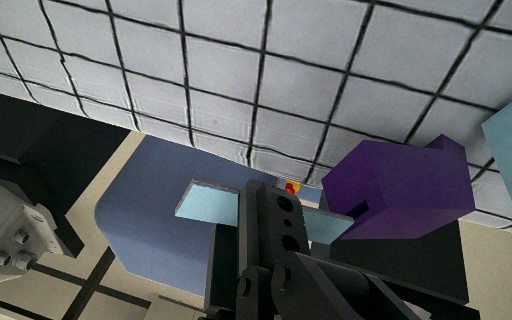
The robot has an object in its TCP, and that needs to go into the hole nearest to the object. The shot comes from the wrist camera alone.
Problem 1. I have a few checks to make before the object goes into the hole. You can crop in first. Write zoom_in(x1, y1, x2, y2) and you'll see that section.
zoom_in(170, 70, 420, 320)
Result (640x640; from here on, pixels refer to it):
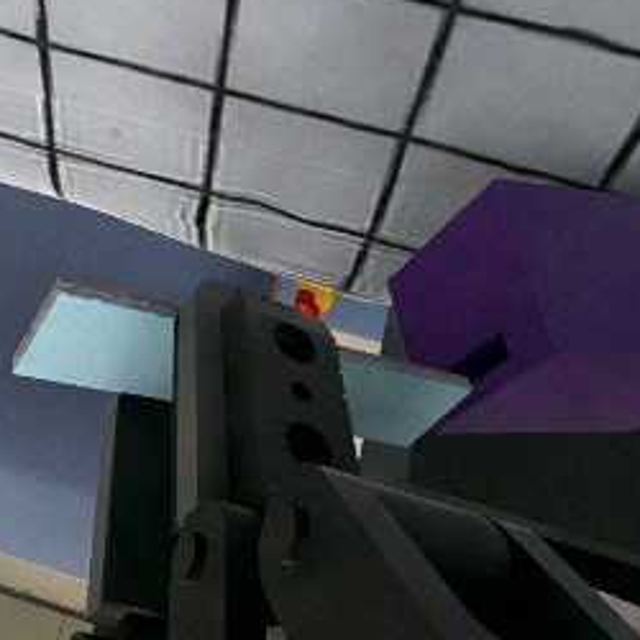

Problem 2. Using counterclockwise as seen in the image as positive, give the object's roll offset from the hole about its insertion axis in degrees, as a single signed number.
12

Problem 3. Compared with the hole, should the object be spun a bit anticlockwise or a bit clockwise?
clockwise
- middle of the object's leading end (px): (436, 413)
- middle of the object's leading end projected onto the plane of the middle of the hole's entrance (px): (476, 413)
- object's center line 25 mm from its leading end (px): (324, 389)

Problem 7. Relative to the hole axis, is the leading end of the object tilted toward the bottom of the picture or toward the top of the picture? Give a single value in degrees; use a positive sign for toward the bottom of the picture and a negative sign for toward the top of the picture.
10

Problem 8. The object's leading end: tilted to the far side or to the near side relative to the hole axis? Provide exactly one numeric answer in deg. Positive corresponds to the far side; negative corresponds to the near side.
5
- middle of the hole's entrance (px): (470, 368)
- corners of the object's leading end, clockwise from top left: (402, 435), (468, 376), (473, 389), (407, 447)
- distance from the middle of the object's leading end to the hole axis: 8.2 mm
